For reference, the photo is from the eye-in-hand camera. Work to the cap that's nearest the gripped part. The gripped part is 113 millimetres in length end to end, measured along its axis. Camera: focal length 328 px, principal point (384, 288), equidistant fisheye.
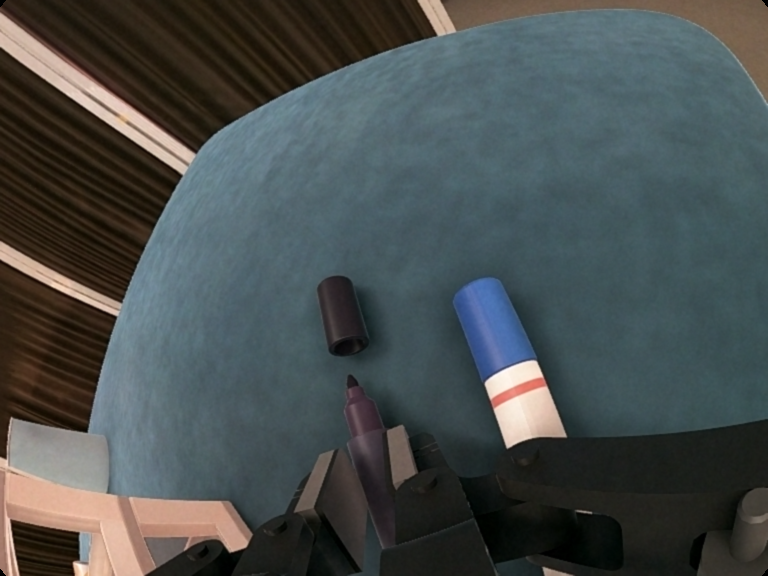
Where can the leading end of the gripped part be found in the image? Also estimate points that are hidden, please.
(349, 374)
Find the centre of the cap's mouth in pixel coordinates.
(349, 347)
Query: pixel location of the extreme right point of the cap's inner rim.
(364, 343)
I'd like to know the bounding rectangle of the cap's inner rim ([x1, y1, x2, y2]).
[334, 339, 364, 354]
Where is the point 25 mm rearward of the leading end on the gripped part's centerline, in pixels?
(369, 435)
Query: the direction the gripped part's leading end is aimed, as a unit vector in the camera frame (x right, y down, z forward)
[-0.32, -0.74, 0.59]
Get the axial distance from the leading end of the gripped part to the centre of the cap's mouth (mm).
13.4
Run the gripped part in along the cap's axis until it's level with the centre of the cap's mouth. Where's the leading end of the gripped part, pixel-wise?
(342, 345)
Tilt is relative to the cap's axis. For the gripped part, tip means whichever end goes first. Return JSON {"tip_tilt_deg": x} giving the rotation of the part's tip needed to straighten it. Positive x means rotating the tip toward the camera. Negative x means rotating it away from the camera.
{"tip_tilt_deg": 2.1}
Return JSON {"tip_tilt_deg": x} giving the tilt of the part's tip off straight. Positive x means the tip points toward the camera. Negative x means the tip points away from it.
{"tip_tilt_deg": -2.1}
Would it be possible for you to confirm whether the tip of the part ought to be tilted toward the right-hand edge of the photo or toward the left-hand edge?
It ought to be tilted toward the right-hand edge.
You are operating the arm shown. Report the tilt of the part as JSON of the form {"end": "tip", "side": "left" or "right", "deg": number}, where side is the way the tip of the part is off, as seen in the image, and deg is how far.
{"end": "tip", "side": "left", "deg": 2.8}
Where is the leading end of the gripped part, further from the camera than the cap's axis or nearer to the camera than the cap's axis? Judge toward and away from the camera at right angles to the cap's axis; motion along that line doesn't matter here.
nearer
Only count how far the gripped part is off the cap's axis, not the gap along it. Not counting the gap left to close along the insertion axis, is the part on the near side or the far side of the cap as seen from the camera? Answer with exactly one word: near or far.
near
